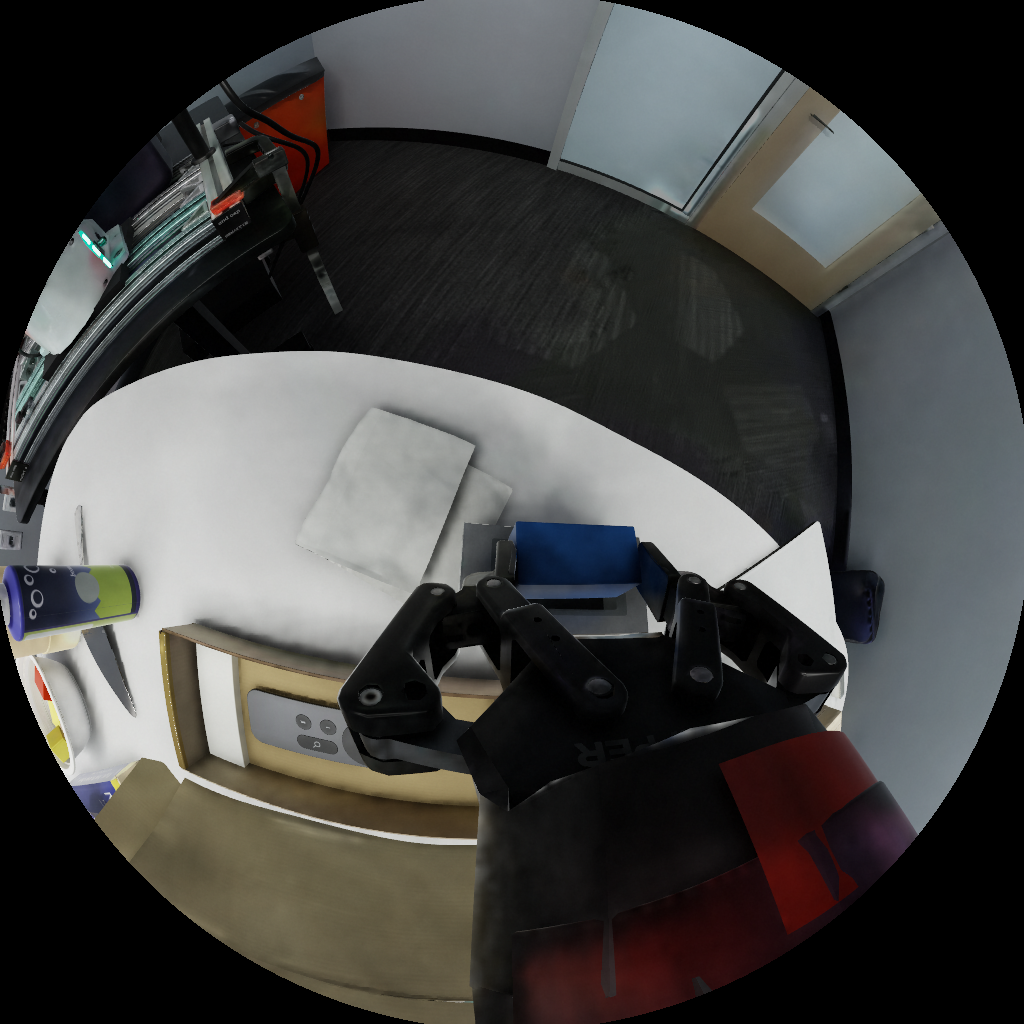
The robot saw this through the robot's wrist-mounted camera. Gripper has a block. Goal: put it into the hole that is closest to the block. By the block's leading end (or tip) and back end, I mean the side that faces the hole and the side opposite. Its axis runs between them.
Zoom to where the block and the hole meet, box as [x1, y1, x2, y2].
[470, 460, 700, 690]
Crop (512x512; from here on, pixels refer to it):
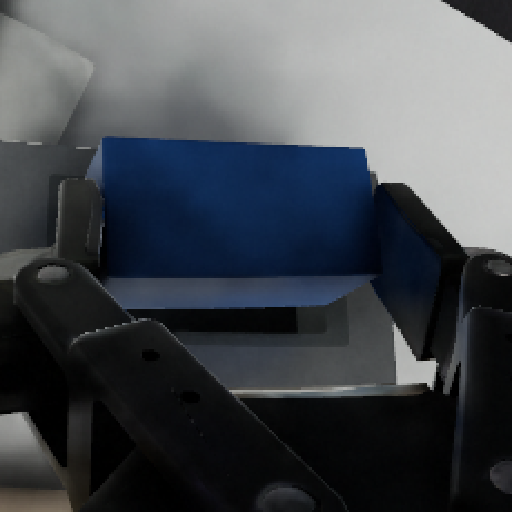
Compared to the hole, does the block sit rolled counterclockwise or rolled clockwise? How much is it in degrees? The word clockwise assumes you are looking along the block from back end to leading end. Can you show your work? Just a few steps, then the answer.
Across its leading end, its midline runs from [201, 190] to [210, 309]
Matched to the hole, that would run from [203, 190] to [207, 309]
So it's rolled about 3° counterclockwise
Answer: 3° counterclockwise
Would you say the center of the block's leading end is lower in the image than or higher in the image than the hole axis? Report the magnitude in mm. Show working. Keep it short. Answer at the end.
Leading end at [206, 248], hole at [203, 263]
Gap along the axis ≈ 7.1 mm
Pushed straight in, it lands at [196, 257]
Its miss has a component of 6.5 px toward the top of the picture
Scale that way ≈ 4.01 px/mm
Offset = 6.5 / 4.01 = 1.6 mm
Answer: 1.6 mm higher
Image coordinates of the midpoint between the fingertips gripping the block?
[230, 212]
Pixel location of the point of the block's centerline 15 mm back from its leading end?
[227, 228]
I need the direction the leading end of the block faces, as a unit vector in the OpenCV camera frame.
[-0.18, 0.43, 0.88]
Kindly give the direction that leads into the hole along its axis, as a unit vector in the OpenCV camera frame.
[-0.18, 0.43, 0.89]
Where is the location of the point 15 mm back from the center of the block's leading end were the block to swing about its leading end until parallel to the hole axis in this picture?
[227, 229]
